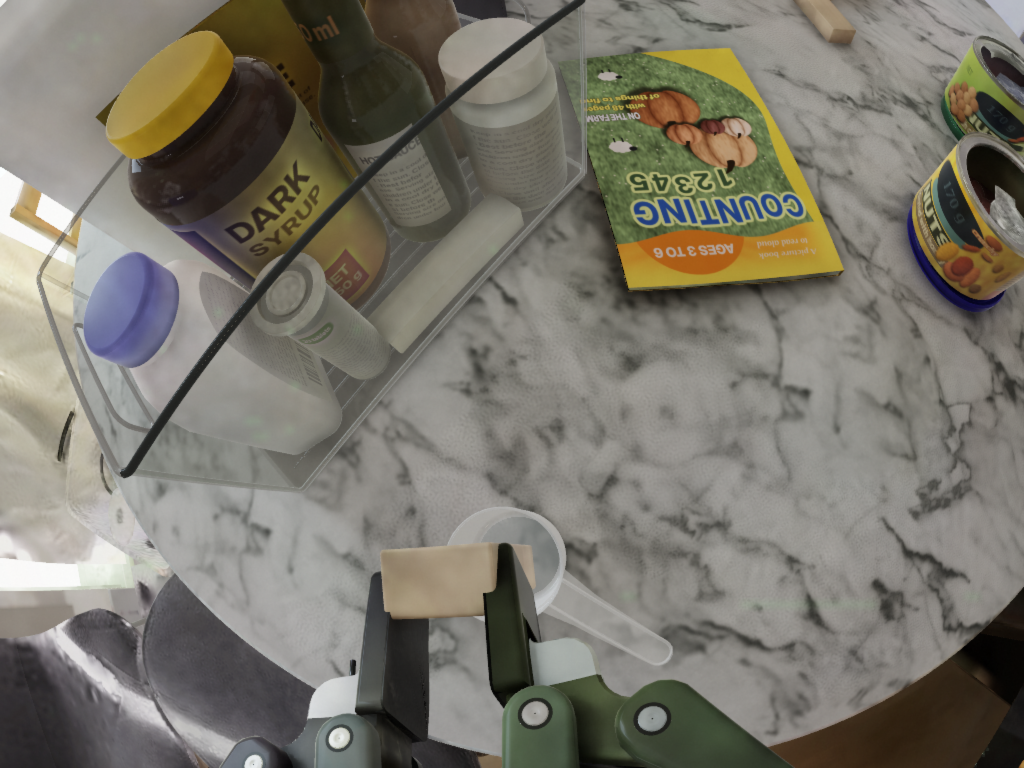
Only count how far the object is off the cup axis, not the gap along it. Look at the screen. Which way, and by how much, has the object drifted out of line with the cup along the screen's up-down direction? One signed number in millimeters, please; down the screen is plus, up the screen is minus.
-1 mm

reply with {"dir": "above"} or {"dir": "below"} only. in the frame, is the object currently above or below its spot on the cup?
{"dir": "above"}

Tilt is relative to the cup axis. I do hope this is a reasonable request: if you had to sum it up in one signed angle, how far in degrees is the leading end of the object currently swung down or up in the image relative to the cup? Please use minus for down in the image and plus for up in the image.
-4°

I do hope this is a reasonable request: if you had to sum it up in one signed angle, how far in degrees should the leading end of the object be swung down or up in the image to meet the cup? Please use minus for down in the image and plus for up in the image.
+4°

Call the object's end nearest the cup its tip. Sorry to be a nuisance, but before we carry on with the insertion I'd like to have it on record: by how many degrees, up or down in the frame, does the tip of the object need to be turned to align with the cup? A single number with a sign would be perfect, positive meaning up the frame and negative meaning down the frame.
+4°

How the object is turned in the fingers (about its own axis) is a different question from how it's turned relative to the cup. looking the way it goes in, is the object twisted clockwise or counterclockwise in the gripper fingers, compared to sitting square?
clockwise

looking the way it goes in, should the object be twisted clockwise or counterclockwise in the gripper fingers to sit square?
counterclockwise

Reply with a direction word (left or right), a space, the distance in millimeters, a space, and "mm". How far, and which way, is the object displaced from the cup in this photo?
right 2 mm

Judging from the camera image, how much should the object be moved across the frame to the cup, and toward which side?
2 mm toward the left
